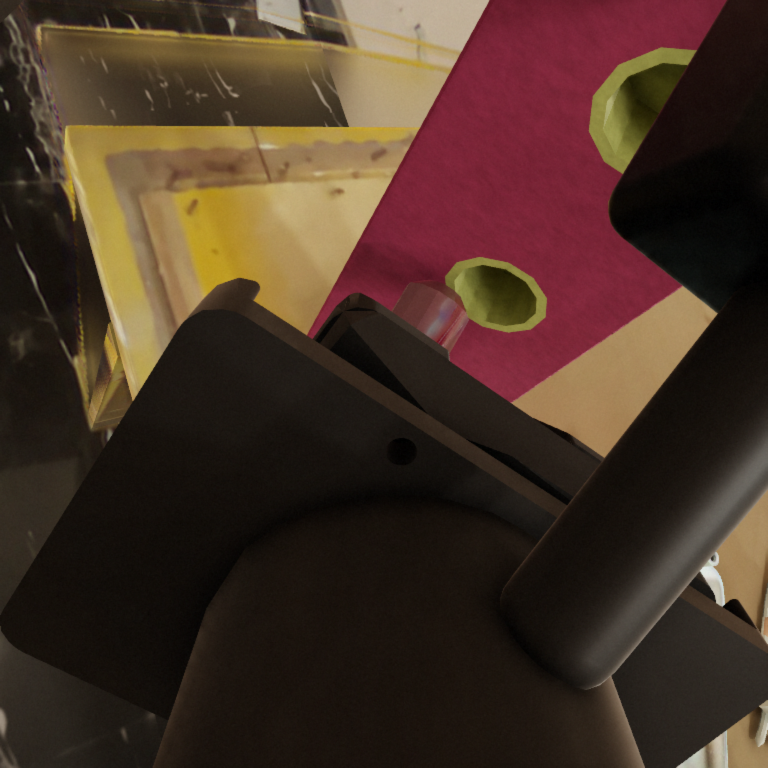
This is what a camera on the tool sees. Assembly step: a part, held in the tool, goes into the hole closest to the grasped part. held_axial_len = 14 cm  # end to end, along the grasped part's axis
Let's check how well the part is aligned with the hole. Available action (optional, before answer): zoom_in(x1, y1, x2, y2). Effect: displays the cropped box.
zoom_in(290, 130, 570, 410)
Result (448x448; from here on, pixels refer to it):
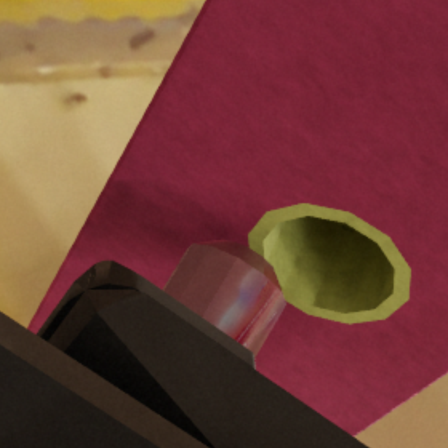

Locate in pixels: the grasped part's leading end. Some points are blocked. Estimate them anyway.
(247, 258)

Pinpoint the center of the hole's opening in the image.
(327, 266)

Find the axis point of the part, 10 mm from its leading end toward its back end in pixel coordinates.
(219, 304)

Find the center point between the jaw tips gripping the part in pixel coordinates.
(168, 393)

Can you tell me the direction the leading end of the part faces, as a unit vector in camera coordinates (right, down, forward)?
[0.51, -0.85, 0.15]

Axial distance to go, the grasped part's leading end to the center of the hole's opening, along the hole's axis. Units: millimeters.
7.4 mm

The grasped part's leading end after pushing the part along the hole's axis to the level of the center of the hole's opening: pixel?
(261, 229)

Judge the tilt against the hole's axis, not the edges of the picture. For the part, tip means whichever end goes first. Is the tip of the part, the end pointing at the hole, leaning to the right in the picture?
Yes

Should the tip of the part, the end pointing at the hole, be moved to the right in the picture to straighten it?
No

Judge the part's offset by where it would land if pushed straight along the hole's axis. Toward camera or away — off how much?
1.9 mm toward the camera.

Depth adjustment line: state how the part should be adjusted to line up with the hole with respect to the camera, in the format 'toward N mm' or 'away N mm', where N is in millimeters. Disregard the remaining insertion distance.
away 1.9 mm

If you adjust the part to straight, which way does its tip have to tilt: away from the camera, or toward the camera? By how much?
Away from the camera, 20 degrees

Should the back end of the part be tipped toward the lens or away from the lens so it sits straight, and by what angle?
Toward the lens, 20°
